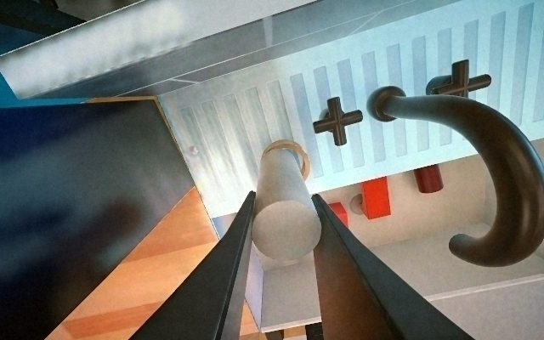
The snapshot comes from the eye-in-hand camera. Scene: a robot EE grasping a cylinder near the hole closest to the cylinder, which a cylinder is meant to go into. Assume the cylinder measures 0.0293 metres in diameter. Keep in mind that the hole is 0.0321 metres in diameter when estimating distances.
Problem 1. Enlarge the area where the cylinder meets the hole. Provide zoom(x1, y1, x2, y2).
zoom(220, 110, 350, 240)
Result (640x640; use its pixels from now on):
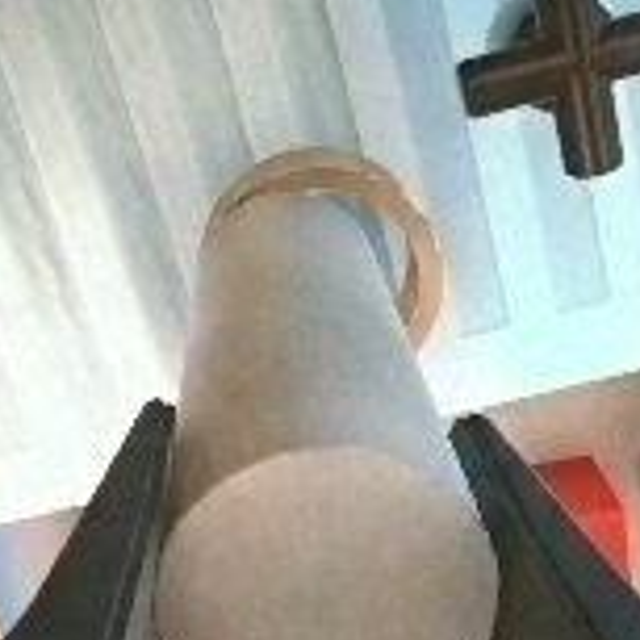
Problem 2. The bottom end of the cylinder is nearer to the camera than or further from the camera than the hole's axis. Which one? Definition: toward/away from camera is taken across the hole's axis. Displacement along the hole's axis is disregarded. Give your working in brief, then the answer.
Leading end at (285, 279), hole at (319, 287)
Gap along the axis ≈ 0.3 mm
Pushed straight in, it lands at (285, 278)
Its miss has a component of 13.2 px nearer to the camera
Scale that way ≈ 5.81 px/mm
Offset = 13.2 / 5.81 = 2.3 mm
Answer: nearer
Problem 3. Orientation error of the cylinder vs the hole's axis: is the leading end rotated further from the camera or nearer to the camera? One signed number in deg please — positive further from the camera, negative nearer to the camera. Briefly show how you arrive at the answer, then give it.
Leading end at (285, 279)
50 mm back along its center line: (302, 410)
If it were straight, that would be at (296, 415)
The difference has a component of 4.5 px nearer to the camera
At about 7.68 px/mm, that's 4.5 / 7.68 = 0.6 mm
Its tail end leans asin(0.6 / 50) = 1° that way, so its leading end points further from the camera
Answer: 1
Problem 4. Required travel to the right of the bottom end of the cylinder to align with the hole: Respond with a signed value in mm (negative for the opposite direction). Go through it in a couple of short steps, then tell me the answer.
Leading end at (285, 279), hole at (319, 287)
Gap along the axis ≈ 0.3 mm
Pushed straight in, it lands at (285, 278)
Its miss has a component of 32.8 px to the left
Scale that way ≈ 6.16 px/mm
Offset = 32.8 / 6.16 = 5.3 mm
Answer: 5.3
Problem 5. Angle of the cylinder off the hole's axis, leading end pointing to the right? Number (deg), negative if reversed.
-1
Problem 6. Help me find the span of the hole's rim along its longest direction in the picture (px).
199 px
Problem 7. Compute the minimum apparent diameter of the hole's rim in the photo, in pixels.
186 px
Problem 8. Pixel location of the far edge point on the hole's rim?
(330, 379)
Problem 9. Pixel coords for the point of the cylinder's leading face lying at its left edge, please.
(196, 290)
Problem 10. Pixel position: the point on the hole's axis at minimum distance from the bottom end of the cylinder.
(320, 288)
